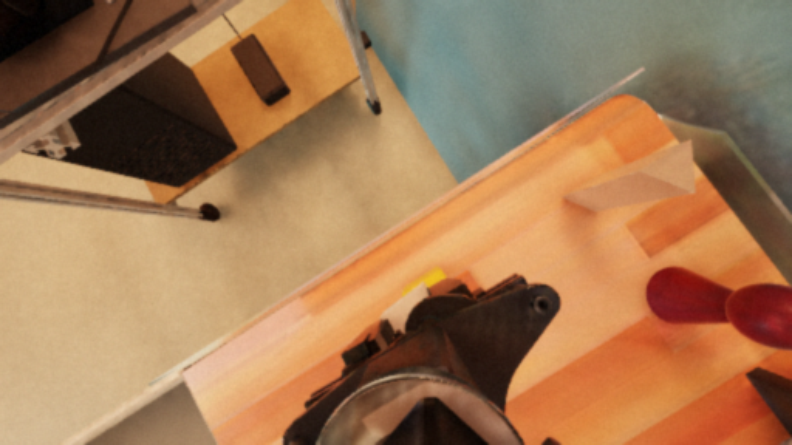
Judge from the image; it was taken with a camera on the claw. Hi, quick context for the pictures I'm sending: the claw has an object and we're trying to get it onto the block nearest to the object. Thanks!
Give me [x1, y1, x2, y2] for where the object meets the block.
[330, 240, 510, 420]
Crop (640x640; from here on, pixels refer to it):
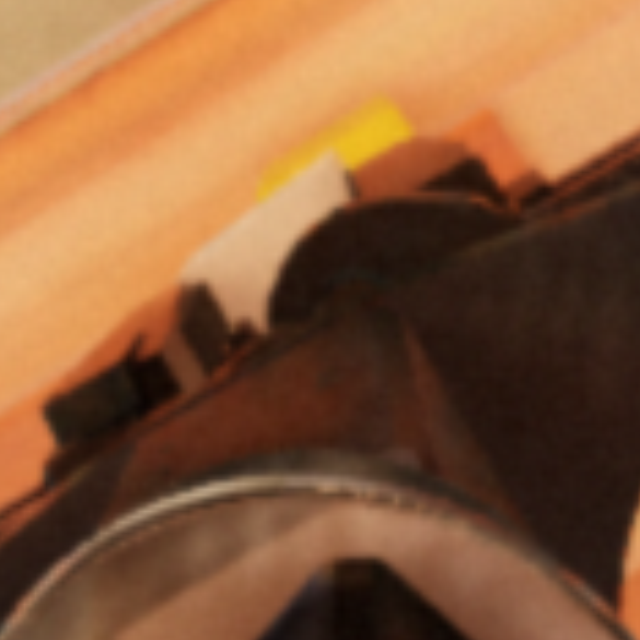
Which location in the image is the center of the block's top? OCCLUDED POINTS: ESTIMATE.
[369, 221]
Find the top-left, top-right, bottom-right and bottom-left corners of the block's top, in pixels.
[251, 193], [394, 103], [488, 249], [343, 341]
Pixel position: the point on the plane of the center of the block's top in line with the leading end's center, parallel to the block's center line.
[316, 249]
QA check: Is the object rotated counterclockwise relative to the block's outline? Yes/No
Yes
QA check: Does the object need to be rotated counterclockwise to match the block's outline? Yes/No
No
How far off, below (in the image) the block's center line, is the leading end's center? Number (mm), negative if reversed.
5
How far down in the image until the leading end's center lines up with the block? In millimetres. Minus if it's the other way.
-5
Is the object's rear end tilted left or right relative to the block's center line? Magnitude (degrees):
Hard to tell from this view: probably between 16° left and 21° right. I'd look again from closer, or from another side.
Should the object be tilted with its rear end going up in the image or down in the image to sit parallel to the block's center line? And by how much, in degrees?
Unclear from this view: somewhere between 23° up and 13° down. I'd look again from closer, or from another side.
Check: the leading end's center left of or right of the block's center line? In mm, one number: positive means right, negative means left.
-9
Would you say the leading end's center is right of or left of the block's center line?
Left
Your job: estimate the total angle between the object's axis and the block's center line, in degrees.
1°
